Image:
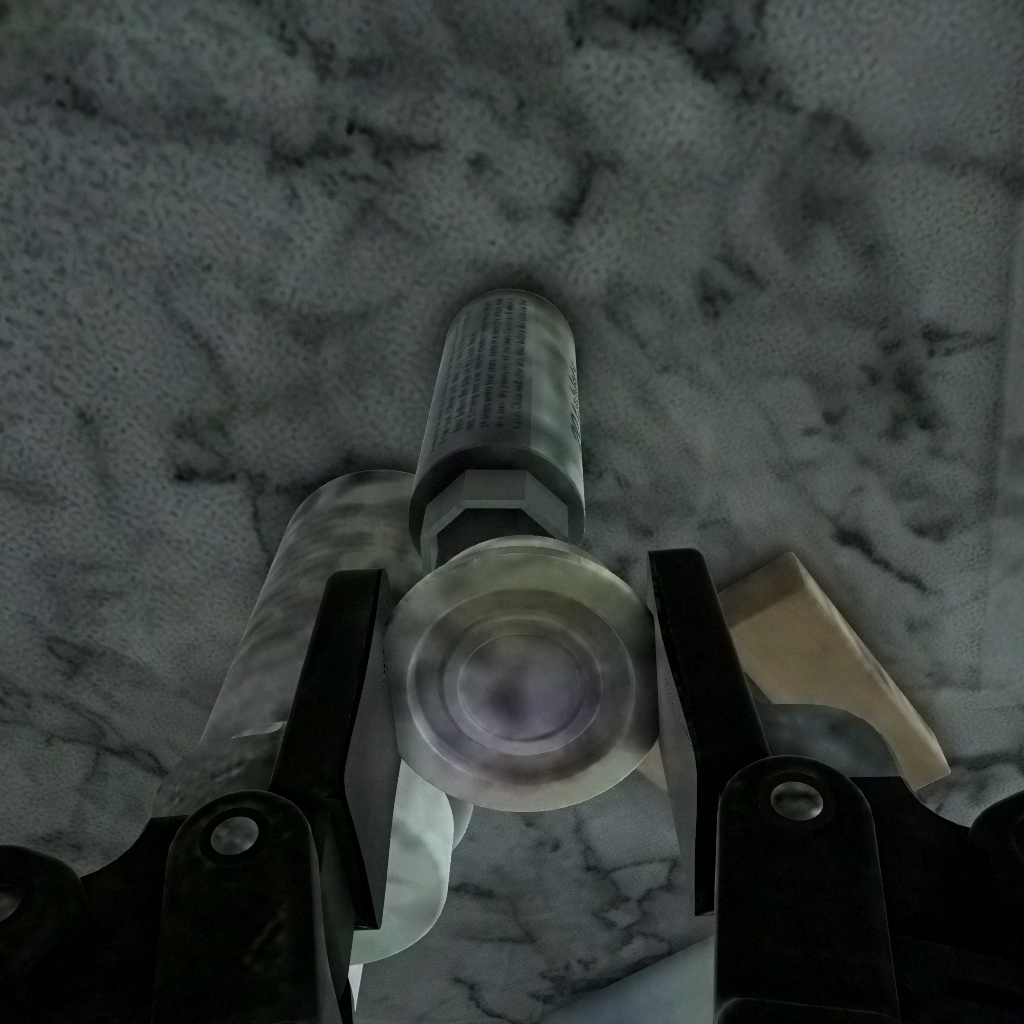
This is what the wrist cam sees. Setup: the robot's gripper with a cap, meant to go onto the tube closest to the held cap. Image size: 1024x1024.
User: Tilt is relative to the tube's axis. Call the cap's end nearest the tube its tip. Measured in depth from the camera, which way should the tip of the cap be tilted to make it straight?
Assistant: Toward the camera
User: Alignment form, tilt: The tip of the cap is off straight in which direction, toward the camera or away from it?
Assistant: The tip is off straight by 8° away from the camera.
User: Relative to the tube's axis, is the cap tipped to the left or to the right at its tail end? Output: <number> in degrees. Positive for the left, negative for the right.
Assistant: 1
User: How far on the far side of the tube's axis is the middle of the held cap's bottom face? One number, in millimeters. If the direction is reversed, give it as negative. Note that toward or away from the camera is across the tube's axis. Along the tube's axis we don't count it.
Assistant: -5
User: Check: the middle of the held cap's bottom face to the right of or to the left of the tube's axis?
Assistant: right
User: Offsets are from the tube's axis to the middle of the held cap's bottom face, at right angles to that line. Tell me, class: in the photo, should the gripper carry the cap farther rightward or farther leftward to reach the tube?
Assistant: It should carry it farther leftward.
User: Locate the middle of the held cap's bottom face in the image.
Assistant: (524, 636)
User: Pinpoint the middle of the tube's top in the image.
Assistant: (494, 563)
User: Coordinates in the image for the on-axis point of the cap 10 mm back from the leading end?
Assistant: (522, 677)
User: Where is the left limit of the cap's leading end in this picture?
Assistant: (412, 629)
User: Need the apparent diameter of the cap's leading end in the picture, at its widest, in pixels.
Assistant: 224
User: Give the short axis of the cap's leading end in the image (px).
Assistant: 196
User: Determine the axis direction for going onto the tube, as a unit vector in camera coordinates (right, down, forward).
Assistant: [0.03, -0.51, 0.86]
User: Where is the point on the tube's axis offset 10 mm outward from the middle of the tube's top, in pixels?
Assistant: (491, 602)
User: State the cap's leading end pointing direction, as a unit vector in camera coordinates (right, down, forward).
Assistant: [0.04, -0.38, 0.92]
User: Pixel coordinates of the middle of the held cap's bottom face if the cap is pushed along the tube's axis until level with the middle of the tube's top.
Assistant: (527, 534)
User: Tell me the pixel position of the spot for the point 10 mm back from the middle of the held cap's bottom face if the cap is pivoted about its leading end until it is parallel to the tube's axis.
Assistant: (522, 687)
